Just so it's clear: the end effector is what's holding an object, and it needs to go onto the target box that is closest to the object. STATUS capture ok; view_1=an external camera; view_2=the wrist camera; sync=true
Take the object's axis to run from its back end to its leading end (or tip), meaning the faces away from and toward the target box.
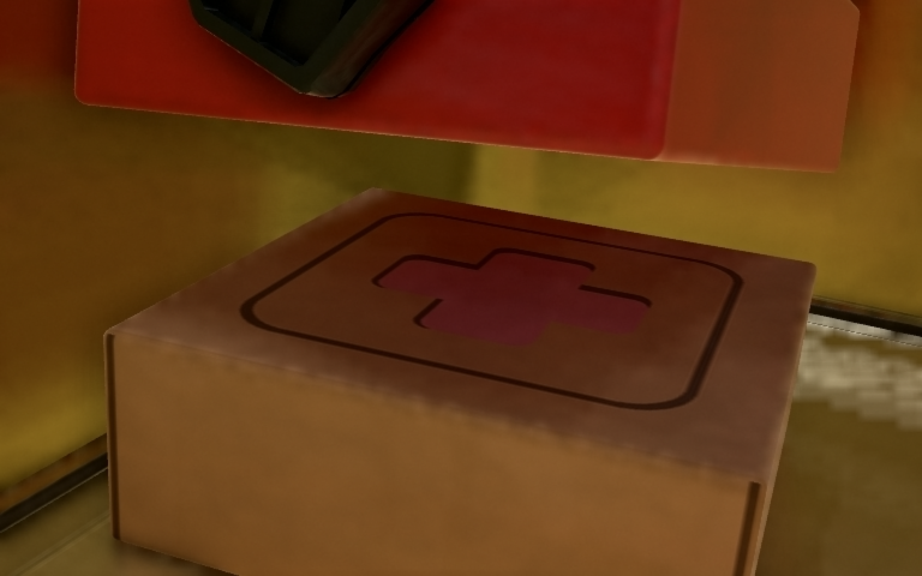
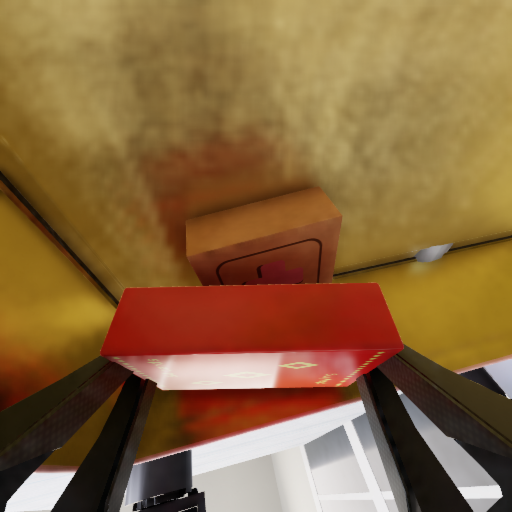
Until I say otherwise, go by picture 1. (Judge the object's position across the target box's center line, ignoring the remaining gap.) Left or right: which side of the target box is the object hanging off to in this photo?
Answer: right
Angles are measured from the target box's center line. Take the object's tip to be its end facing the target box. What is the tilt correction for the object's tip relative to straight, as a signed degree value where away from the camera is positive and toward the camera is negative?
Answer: +13°
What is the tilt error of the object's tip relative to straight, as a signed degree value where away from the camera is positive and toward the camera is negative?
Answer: -13°
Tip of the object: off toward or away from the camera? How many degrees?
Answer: Toward, 13°
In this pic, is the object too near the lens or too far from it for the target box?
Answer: Too far
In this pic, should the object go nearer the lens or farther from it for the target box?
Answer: Nearer
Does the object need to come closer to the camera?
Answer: Yes.
